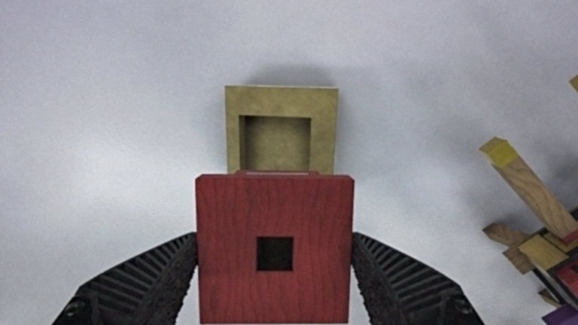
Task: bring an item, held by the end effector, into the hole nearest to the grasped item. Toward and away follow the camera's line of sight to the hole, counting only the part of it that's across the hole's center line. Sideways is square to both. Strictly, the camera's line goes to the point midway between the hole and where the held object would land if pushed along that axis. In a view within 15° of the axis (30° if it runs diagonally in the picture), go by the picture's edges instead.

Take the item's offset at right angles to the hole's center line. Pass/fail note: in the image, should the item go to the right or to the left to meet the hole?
To the left
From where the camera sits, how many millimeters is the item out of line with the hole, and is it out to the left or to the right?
22 mm, to the right
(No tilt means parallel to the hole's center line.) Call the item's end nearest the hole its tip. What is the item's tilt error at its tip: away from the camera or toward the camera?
The tip is off by 10° away from the camera.
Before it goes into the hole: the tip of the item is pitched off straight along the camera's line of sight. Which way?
Away from the lens
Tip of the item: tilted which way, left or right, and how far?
4° to the left
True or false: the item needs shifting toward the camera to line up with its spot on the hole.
True
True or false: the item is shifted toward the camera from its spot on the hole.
False
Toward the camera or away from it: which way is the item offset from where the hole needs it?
Away
